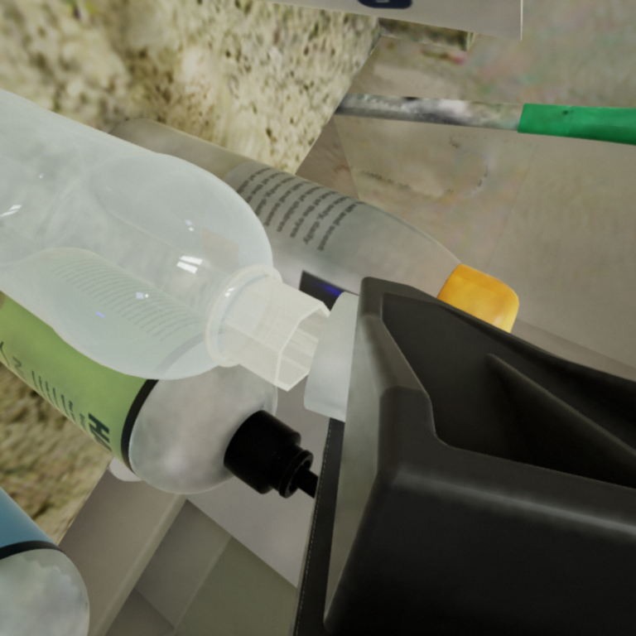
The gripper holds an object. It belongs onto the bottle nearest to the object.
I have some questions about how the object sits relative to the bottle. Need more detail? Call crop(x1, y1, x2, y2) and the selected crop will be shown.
crop(240, 260, 420, 440)
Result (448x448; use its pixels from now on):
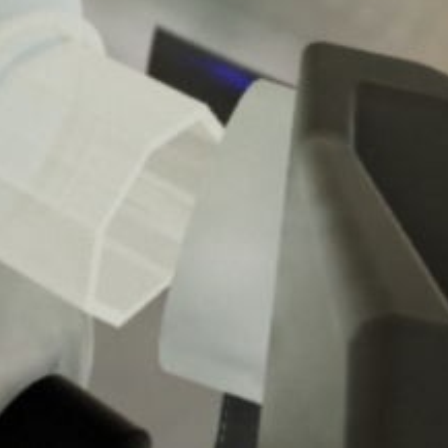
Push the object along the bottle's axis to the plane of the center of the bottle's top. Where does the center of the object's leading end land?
(177, 204)
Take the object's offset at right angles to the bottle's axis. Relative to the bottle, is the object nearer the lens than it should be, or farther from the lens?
Farther
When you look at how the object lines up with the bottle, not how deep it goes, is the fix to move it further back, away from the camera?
No
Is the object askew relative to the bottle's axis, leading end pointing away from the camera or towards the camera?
Towards
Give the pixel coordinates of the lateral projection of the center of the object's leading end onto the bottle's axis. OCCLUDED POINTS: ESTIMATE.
(198, 238)
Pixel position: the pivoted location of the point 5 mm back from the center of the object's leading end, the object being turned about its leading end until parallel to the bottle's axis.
(258, 247)
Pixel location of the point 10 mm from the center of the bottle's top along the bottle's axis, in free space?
(249, 266)
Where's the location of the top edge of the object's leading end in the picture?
(262, 81)
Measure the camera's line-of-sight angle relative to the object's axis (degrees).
82 degrees
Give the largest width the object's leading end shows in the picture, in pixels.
307 px
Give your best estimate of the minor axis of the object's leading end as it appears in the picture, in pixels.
45 px
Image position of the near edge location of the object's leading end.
(193, 204)
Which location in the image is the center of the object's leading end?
(214, 223)
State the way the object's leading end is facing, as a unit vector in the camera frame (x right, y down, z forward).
[-0.93, -0.30, 0.19]
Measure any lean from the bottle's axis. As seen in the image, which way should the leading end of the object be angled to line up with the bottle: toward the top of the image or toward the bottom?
top
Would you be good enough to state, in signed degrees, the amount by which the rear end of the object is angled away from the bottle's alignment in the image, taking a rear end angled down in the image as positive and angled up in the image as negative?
-9°
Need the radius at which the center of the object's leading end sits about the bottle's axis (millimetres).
3 mm
